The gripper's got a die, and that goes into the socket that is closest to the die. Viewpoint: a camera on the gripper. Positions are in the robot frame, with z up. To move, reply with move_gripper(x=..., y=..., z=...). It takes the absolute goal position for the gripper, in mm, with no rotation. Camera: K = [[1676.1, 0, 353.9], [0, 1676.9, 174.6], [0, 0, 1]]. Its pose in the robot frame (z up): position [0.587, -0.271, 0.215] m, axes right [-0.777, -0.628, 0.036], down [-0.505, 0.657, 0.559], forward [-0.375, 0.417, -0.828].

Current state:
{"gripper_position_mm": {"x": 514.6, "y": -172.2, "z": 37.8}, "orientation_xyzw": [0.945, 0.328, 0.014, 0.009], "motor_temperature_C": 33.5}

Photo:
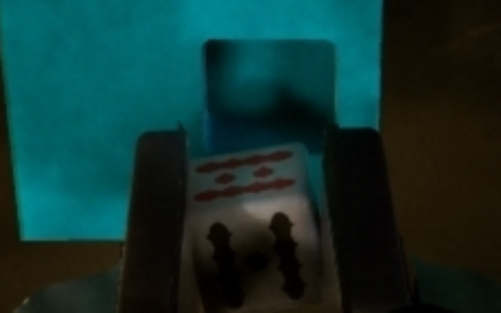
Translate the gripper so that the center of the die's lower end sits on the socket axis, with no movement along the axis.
move_gripper(x=518.9, y=-180.8, z=37.8)
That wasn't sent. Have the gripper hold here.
move_gripper(x=514.6, y=-172.2, z=37.8)
